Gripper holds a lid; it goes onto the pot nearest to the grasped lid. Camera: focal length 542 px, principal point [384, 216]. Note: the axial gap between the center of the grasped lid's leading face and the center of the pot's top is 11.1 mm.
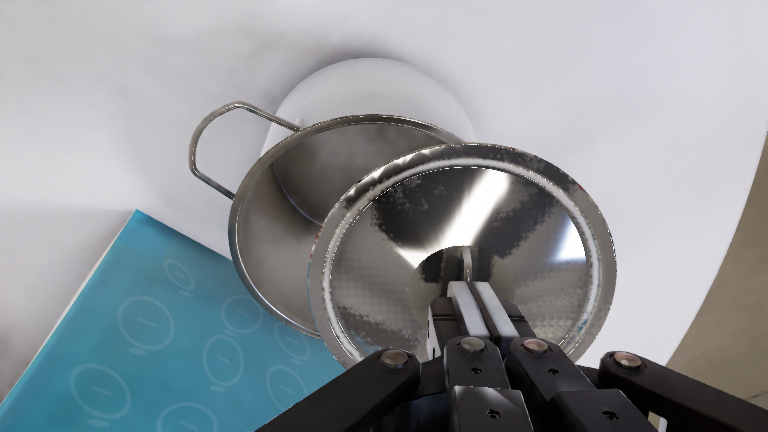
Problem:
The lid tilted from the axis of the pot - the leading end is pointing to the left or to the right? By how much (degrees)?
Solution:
right, 1 deg
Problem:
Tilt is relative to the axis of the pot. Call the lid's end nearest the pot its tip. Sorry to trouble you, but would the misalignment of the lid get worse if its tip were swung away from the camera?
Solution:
Yes
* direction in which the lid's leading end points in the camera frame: [0.02, -0.39, 0.92]
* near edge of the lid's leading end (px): [449, 160]
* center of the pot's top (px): [372, 248]
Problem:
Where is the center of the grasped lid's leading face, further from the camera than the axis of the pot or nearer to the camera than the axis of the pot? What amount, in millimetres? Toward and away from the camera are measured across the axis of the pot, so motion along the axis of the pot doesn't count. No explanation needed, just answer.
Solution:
further, 11.5 mm
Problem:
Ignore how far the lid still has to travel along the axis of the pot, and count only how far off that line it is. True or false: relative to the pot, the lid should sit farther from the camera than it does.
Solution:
False
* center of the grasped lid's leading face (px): [459, 286]
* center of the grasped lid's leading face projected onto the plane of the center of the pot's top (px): [454, 265]
